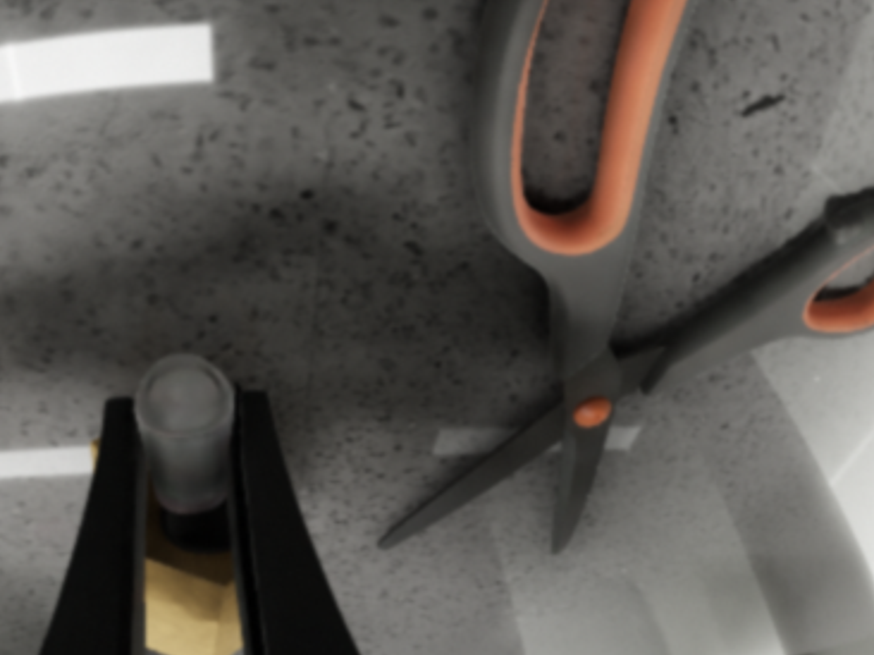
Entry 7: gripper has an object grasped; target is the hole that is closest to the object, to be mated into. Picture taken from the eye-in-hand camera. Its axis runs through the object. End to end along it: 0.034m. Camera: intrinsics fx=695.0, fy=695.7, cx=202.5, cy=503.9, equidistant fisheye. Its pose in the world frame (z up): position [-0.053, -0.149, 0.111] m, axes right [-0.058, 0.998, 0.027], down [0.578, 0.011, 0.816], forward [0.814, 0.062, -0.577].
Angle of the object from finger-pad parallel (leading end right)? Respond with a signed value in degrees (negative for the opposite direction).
0
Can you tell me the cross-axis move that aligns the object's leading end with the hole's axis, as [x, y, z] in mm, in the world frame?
[0.0, 4.1, 2.5]
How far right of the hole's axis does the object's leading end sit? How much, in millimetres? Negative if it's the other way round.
-4.3
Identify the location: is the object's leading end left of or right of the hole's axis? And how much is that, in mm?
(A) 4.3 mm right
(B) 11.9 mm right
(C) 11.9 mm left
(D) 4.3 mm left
D
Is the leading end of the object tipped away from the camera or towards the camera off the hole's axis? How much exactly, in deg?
15 deg away
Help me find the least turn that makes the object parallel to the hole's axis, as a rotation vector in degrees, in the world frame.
[0, -14, -5]
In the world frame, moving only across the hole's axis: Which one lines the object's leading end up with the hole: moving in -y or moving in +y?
+y
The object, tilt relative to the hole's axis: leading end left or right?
Right
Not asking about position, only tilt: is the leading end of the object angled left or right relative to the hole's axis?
Right
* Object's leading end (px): (191,480)
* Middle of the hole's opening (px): (209,513)
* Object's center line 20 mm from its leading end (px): (187,434)
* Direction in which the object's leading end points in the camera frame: [0.02, 0.36, 0.93]
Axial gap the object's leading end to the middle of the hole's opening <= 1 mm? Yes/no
No
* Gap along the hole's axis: 7.9 mm
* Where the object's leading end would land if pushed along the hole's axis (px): (189,503)
